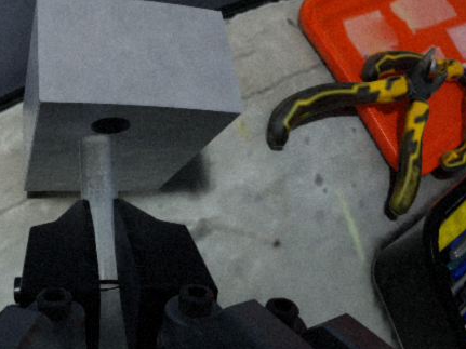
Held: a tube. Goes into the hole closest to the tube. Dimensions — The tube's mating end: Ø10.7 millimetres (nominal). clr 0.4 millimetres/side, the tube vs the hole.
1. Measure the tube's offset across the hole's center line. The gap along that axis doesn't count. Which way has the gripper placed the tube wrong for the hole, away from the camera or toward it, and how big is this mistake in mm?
Away from the camera, 8.0 mm.
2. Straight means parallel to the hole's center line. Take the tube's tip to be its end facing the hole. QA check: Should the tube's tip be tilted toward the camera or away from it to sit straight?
The tip should be tilted 6° toward the camera.
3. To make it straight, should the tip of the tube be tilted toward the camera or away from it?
The tip should be tilted 6° toward the camera.
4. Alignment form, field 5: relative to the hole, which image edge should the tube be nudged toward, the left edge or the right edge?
Right edge
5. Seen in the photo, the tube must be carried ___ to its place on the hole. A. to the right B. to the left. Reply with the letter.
A
